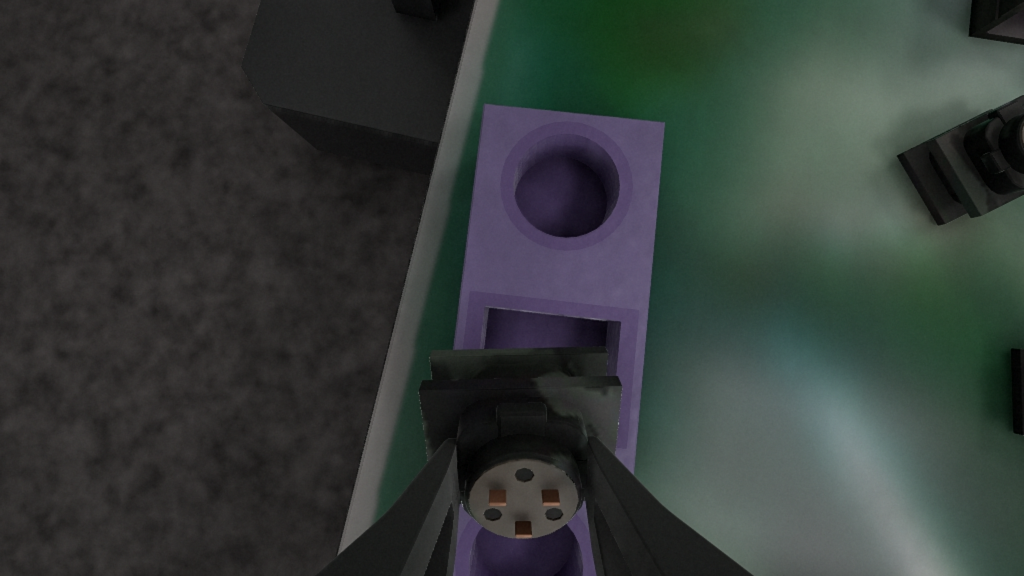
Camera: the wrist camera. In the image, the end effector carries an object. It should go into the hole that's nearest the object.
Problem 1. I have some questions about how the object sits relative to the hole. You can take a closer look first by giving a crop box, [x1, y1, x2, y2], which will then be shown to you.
[320, 176, 720, 576]
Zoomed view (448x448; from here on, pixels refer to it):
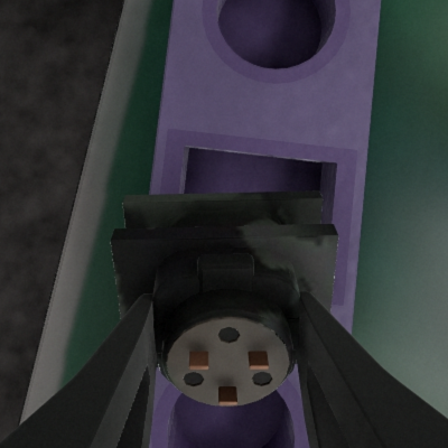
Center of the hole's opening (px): [254, 215]
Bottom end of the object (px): [223, 254]
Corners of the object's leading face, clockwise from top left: [124, 194], [320, 190], [310, 307], [137, 311]
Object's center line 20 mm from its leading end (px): [225, 308]
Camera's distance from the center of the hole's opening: 16.2 cm
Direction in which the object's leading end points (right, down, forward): [-0.01, -0.39, 0.92]
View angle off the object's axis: 39°
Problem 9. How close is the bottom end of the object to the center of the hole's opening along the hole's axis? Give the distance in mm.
Unclear when looking along the axis: roughly 16 to 33 mm. A side view would help.
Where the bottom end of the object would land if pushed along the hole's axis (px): [223, 237]
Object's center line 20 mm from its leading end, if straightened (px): [223, 271]
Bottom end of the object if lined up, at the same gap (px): [261, 227]
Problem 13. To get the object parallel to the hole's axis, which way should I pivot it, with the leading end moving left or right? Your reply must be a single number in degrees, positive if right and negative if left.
1
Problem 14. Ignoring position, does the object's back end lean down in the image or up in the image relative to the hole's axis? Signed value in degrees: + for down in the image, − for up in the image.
27
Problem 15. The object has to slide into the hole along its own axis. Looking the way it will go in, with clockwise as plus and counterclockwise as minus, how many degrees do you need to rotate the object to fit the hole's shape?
+8°
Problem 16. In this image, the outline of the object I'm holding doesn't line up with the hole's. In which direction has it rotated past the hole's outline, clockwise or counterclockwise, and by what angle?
Counterclockwise, 8°.
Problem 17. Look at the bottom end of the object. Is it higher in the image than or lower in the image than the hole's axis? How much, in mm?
7.6 mm lower
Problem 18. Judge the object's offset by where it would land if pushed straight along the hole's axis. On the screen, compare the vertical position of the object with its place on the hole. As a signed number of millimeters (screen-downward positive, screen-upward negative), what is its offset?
+7.6 mm
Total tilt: 27°
